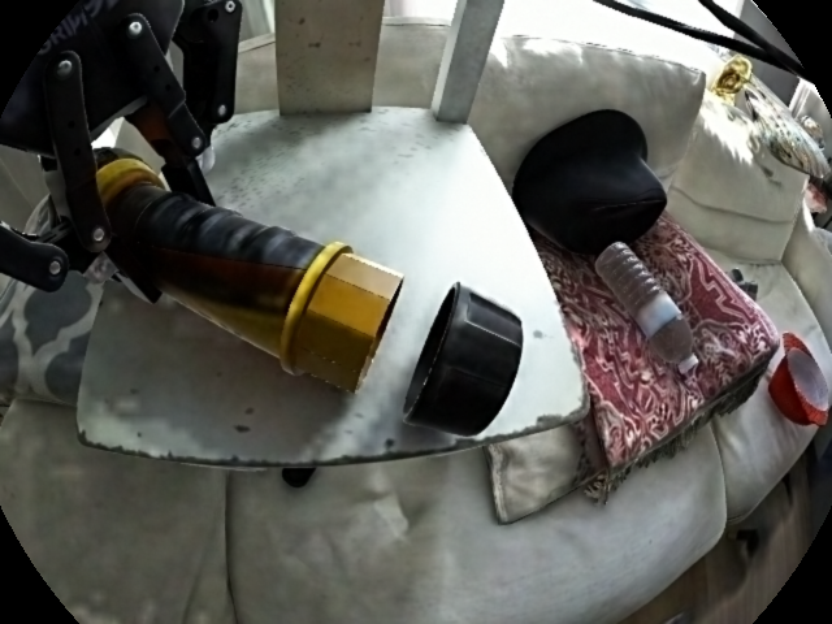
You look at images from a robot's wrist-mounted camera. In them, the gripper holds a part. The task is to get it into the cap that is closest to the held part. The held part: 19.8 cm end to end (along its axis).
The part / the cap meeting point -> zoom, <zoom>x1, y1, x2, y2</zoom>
<zoom>60, 120, 490, 550</zoom>
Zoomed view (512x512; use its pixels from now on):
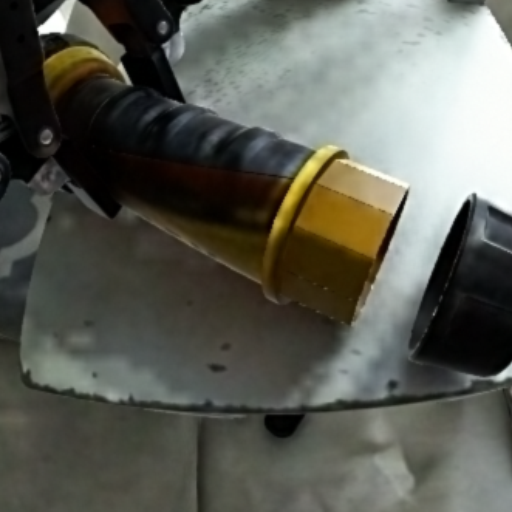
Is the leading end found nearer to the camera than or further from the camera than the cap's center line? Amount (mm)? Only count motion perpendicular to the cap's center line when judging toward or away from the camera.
Can't tell exactly from this view: probably between 9.0 mm nearer and 10.0 mm further. A closer look or another angle would help.
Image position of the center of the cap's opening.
(438, 274)
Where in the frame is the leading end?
(381, 256)
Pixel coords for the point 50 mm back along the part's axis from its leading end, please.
(239, 195)
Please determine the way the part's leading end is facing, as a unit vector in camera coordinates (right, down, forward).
[0.93, 0.38, 0.02]
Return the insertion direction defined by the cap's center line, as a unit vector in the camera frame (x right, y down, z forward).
[0.93, 0.36, 0.02]
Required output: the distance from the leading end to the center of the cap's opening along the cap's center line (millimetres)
17.7 mm
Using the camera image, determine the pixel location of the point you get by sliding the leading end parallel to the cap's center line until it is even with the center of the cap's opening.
(436, 278)
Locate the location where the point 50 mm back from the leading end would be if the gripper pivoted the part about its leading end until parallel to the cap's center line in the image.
(238, 197)
